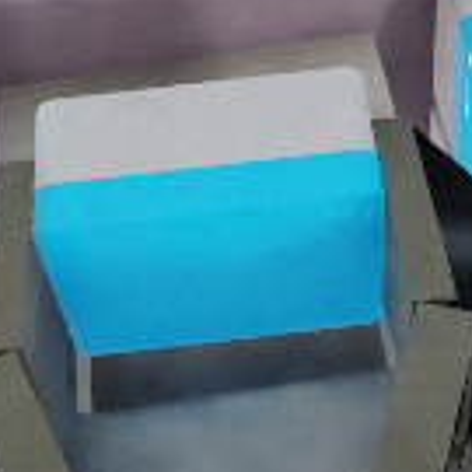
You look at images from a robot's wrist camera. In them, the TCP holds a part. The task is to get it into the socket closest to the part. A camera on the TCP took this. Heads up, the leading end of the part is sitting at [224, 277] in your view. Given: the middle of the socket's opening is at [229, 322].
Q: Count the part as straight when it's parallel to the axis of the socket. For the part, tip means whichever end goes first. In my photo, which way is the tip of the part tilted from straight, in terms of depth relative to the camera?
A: Away from the camera

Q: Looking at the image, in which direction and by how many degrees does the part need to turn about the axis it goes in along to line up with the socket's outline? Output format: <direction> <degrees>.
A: counterclockwise 2

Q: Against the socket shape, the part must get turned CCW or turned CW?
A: CCW

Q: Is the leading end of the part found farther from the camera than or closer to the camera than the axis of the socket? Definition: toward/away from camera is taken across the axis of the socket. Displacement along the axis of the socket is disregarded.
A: farther

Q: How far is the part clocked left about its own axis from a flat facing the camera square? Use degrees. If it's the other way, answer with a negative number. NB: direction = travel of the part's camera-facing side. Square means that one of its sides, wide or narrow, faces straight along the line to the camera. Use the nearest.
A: 4
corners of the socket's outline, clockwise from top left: [75, 280], [367, 236], [398, 368], [77, 417]
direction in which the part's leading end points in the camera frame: [0.07, 0.60, 0.80]
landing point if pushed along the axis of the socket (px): [226, 285]
